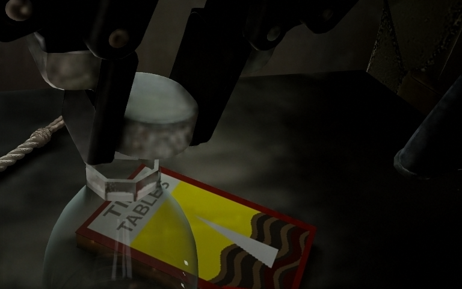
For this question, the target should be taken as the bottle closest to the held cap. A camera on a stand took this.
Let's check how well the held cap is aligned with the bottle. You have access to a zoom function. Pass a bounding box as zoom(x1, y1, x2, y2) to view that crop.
zoom(40, 50, 260, 270)
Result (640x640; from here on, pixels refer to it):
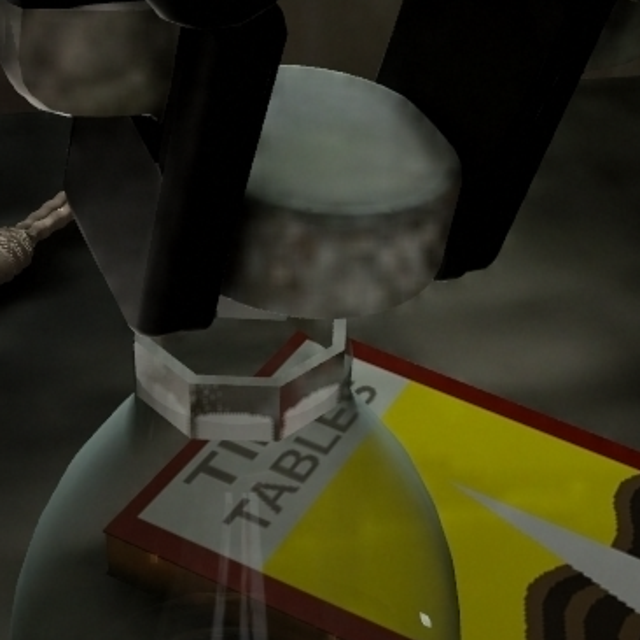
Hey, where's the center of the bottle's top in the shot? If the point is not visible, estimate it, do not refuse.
(245, 317)
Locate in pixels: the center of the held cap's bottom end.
(303, 229)
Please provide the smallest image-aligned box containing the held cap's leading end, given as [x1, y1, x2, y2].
[156, 152, 442, 321]
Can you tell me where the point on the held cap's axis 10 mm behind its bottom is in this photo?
(317, 149)
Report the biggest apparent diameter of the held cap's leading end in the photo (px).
289 px
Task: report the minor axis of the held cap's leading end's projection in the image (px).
164 px
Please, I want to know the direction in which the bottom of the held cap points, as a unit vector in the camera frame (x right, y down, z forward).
[-0.26, 0.78, 0.57]
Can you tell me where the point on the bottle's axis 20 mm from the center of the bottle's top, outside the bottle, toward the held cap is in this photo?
(247, 168)
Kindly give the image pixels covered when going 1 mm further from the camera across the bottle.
5.5
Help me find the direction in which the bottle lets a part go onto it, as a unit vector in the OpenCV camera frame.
[-0.16, 0.80, 0.58]
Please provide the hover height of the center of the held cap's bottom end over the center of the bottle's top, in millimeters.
16.2 mm
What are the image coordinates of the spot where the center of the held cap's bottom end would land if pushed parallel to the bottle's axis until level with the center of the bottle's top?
(298, 348)
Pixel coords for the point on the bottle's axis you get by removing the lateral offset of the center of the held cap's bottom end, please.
(247, 198)
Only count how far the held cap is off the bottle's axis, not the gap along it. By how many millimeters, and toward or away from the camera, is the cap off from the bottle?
5.4 mm toward the camera.
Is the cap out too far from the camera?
No
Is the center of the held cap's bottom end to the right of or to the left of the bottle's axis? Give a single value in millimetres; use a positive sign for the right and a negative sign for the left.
5.9
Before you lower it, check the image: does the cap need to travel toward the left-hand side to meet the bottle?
Yes
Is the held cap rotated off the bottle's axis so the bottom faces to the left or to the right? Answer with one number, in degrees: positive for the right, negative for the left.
-6
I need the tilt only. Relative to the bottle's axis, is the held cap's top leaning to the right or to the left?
Right
